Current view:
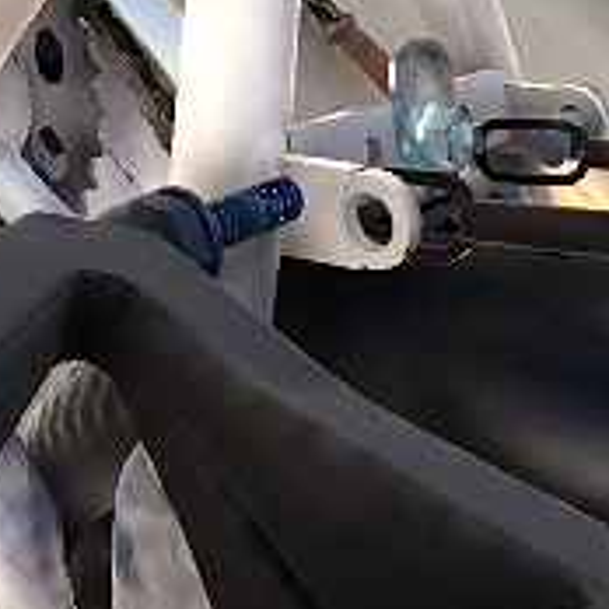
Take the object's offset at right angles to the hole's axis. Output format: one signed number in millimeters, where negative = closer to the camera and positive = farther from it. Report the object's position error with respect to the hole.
6.2
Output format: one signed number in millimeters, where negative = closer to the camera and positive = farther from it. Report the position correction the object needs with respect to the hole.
-6.2
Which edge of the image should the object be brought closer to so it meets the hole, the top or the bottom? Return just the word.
bottom
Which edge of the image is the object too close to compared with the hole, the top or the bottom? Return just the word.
top
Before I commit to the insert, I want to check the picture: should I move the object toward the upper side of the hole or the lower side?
Move it toward the lower side in the picture.
